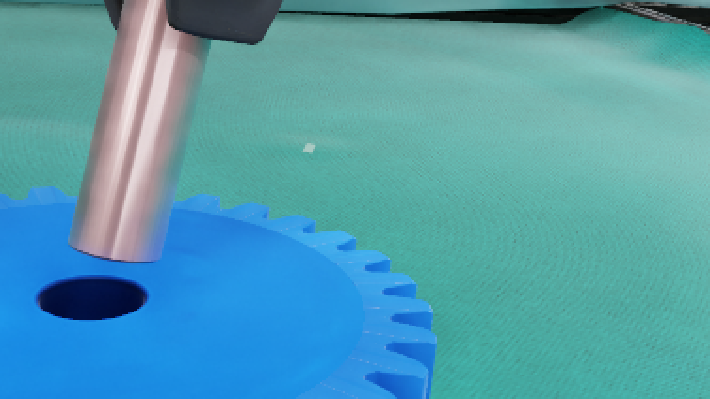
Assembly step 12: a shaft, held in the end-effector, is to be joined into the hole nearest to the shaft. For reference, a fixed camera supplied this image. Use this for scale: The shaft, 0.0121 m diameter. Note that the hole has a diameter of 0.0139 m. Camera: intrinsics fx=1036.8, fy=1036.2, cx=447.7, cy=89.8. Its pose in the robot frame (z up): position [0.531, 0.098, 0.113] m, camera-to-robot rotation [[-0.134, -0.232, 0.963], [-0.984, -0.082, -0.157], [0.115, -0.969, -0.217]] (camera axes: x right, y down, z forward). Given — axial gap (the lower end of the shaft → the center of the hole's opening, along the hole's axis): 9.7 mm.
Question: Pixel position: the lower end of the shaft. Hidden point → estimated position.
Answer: (114, 252)
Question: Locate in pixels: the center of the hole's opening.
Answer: (92, 296)
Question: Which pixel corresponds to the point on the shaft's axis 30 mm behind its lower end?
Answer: (165, 32)
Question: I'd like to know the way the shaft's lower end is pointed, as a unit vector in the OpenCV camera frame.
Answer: [-0.23, 0.97, 0.00]
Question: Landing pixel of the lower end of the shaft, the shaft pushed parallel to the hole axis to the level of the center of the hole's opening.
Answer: (110, 319)
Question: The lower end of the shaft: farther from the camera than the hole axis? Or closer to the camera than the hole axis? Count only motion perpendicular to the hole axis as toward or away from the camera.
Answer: closer
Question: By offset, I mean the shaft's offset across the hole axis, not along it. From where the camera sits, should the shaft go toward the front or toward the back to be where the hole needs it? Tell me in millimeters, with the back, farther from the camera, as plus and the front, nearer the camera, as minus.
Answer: +7.4 mm
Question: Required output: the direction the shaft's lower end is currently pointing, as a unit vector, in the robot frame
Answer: [-0.20, 0.14, -0.97]
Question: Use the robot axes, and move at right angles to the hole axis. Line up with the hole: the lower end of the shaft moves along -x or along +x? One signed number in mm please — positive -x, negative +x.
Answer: -6.9
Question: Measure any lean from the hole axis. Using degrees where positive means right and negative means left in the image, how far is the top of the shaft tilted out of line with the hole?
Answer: 10°
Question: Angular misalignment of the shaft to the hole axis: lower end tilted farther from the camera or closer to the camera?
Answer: closer
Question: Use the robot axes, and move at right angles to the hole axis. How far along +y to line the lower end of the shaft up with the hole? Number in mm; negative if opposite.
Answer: 3.6
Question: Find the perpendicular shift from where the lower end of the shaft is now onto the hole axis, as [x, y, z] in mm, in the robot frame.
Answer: [6.9, 3.6, 0.0]
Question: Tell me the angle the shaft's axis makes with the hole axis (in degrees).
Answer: 14°
